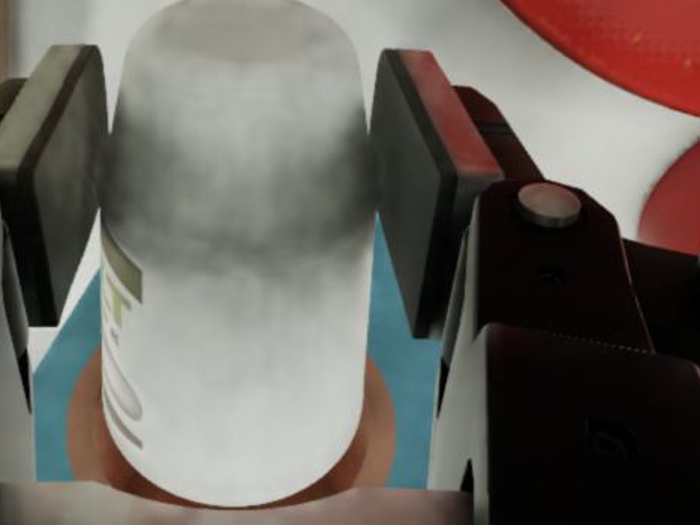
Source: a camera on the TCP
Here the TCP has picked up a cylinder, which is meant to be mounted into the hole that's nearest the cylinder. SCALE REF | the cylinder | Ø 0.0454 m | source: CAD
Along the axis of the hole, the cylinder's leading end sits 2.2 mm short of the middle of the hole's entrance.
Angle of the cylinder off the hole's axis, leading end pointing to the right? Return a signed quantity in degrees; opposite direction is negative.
0
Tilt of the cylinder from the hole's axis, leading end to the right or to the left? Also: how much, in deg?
0 degrees
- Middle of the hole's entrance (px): (231, 407)
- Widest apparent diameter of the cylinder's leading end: 258 px
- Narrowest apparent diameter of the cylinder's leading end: 216 px
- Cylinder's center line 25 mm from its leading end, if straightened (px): (234, 284)
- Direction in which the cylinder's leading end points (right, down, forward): [-0.02, 0.80, 0.60]
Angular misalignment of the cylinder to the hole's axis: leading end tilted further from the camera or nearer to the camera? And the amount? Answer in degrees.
1 degree further
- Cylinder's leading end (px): (232, 384)
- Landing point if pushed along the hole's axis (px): (232, 392)
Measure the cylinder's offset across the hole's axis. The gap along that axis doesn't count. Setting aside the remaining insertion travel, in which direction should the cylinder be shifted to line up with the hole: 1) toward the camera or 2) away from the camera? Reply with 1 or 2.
1
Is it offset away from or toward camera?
Away
